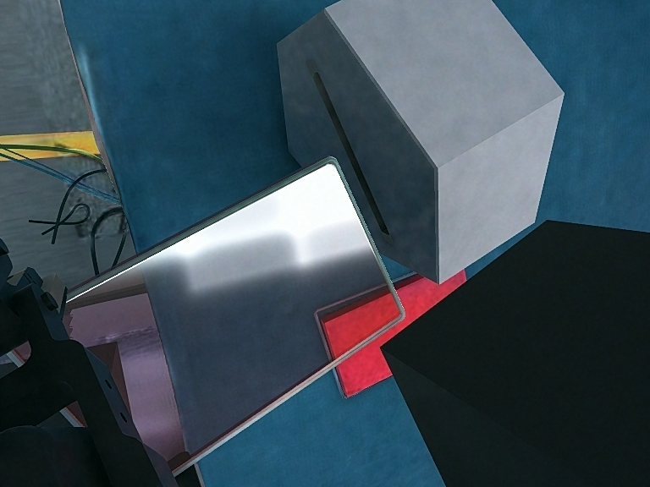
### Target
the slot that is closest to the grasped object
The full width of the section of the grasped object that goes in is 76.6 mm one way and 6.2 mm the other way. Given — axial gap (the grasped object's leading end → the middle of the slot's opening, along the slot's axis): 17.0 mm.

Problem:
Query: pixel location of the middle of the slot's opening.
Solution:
(352, 159)

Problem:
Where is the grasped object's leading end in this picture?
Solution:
(371, 238)

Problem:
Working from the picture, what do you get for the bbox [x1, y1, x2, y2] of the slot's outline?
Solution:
[311, 71, 390, 235]

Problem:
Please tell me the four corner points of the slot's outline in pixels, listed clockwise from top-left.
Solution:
(311, 74), (317, 71), (390, 235), (382, 232)

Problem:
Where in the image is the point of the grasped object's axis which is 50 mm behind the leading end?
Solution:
(261, 306)

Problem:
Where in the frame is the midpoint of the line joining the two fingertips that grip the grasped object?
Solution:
(104, 388)

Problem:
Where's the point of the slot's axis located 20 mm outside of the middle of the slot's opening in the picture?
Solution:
(314, 180)

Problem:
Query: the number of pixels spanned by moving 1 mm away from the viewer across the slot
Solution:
0.8

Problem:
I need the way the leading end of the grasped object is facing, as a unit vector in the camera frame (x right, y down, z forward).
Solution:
[0.84, -0.50, 0.19]

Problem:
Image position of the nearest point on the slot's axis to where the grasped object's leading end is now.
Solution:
(320, 177)

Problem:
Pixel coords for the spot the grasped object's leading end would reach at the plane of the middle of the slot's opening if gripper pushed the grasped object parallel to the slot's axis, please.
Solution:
(406, 217)

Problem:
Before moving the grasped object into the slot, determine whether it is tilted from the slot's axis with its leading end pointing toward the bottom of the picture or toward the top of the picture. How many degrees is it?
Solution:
0.0°

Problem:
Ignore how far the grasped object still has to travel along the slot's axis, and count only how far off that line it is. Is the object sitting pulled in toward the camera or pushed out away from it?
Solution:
Pulled in toward the camera, 20.7 mm.

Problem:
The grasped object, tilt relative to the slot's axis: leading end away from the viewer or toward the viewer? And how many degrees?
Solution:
Away, 0.1°

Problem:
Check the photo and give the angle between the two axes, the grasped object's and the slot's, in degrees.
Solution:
0.1°
